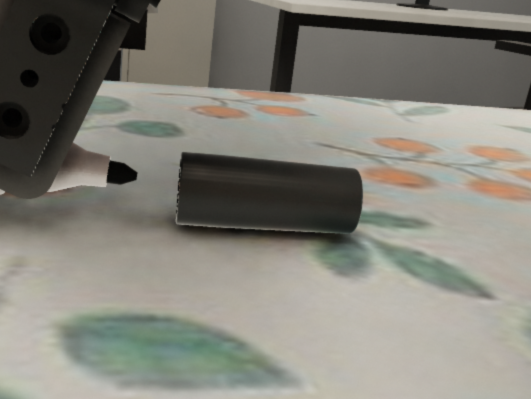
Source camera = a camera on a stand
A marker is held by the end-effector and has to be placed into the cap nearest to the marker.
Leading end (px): [137, 176]
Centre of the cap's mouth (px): [178, 187]
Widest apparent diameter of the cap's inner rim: 61 px
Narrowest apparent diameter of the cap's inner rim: 1 px
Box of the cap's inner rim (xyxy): [176, 157, 180, 218]
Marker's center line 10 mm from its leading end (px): [88, 168]
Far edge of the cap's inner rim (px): [177, 187]
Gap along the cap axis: 8.8 mm
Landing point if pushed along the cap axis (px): [179, 179]

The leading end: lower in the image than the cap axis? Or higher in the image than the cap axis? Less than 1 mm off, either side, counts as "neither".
Higher

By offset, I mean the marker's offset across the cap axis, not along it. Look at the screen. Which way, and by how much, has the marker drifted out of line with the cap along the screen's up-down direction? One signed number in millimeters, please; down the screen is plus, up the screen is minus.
-1.8 mm

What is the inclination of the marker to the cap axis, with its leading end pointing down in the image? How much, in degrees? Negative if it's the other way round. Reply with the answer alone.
5
